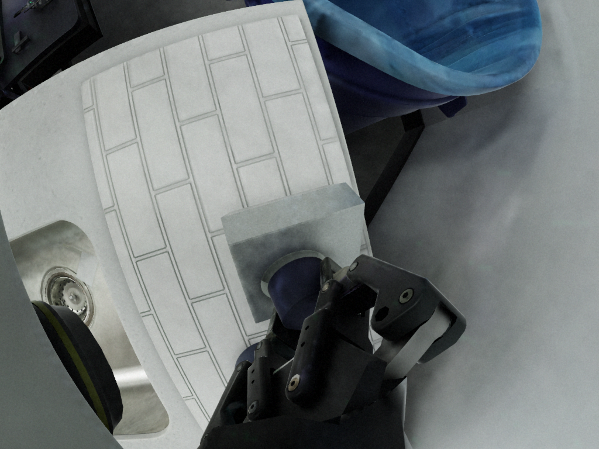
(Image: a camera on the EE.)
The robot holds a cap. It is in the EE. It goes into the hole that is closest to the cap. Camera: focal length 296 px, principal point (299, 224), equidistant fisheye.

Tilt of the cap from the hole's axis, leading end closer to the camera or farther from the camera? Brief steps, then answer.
Leading end at (297, 278)
20 mm back along its center line: (309, 301)
If it were straight, that would be at (308, 301)
The difference has a component of 0.9 px farther from the camera
At about 0.83 px/mm, that's 0.9 / 0.83 = 1.1 mm
Its rear end leans asin(1.1 / 20) = 3° that way, so its leading end points closer to the camera
=> closer
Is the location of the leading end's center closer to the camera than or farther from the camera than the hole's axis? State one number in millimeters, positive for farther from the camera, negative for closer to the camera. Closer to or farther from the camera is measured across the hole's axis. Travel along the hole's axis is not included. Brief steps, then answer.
Leading end at (297, 278), hole at (295, 276)
Gap along the axis ≈ 1.3 mm
Pushed straight in, it lands at (296, 277)
Its miss has a component of 1.0 px farther from the camera
Scale that way ≈ 0.9 px/mm
Offset = 1.0 / 0.9 = 1.1 mm
=> 1.1
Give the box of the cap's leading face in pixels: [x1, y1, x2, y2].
[266, 255, 325, 298]
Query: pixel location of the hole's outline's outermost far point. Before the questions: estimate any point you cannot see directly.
(303, 294)
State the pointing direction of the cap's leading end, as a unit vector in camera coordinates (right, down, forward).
[-0.40, -0.62, 0.67]
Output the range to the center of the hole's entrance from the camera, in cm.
19.8 cm
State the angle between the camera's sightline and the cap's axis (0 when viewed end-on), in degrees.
57°
